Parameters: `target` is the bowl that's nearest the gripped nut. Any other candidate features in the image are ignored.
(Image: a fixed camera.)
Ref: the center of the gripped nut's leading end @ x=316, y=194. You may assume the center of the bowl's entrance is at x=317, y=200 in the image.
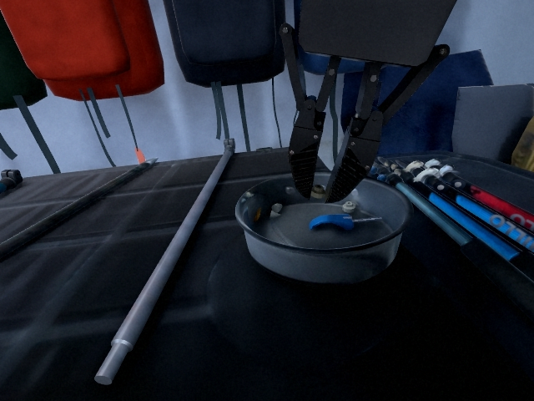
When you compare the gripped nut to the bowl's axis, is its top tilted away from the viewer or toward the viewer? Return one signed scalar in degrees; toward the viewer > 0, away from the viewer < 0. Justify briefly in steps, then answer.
If it were straight, the gripped nut would be seen about 63° from end-on
It's seen about 62° from end-on
Its top leans 63 - 62 = 1° toward the viewer, so its lower end points away from the viewer
Answer: 1
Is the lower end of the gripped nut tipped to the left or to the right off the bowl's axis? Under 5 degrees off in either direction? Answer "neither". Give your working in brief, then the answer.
Lower end at x=316, y=194
10 mm back along its center line: x=319, y=185
If it were straight, that would be at x=316, y=185
The difference has a component of 2.5 px to the right
At about 1.09 px/mm, that's 2.5 / 1.09 = 2.3 mm
Its top leans asin(2.3 / 10) = 13° that way, so its lower end points to the left
Answer: left
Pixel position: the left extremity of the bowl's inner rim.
x=242, y=200
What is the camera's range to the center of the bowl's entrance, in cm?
24.3 cm
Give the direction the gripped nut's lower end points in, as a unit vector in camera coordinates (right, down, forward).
[-0.13, 0.84, 0.52]
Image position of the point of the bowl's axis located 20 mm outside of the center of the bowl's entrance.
x=317, y=180
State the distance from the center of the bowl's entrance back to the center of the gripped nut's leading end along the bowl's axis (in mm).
5.1 mm
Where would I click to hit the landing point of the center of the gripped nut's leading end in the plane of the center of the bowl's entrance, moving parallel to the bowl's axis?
x=316, y=199
